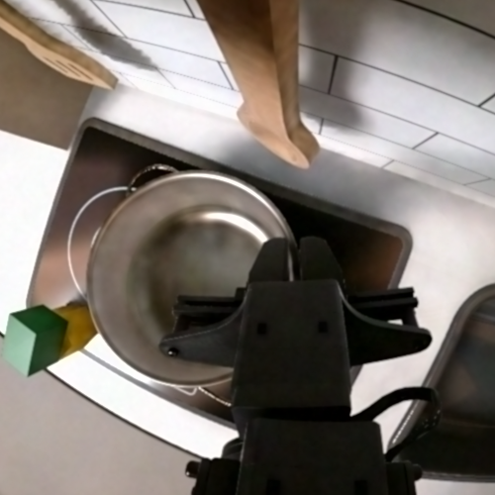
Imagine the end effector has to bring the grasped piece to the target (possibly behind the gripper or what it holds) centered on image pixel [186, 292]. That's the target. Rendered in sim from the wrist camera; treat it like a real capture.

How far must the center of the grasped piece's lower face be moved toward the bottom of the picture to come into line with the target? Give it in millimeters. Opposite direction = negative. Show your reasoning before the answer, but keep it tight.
Leading end at [208, 286], target at [186, 292]
Gap along the axis ≈ 18.3 mm
Pushed straight on, it lands at [215, 281]
Its miss has a component of 13.4 px toward the top of the picture
Scale that way ≈ 1.35 px/mm
Offset = 13.4 / 1.35 = 9.9 mm
Final answer: 9.9
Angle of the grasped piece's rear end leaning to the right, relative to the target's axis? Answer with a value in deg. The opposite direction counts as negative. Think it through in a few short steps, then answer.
Leading end at [208, 286]
50 mm back along its center line: [184, 274]
If it were straight, that would be at [183, 304]
The difference has a component of 0.3 px to the left
At about 1.81 px/mm, that's 0.3 / 1.81 = 0.2 mm
Its rear end leans asin(0.2 / 50) = 0° that way
Final answer: 0
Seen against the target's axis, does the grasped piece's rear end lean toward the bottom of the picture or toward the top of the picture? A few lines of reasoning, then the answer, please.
Leading end at [208, 286]
50 mm back along its center line: [184, 274]
If it were straight, that would be at [183, 304]
The difference has a component of 28.3 px toward the top of the picture
At about 1.82 px/mm, that's 28.3 / 1.82 = 15.5 mm
Its rear end leans asin(15.5 / 50) = 18° that way, so its leading end points toward the bottom of the picture
Final answer: up
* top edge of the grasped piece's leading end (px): [213, 218]
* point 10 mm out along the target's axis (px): [182, 295]
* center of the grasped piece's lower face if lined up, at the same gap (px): [178, 298]
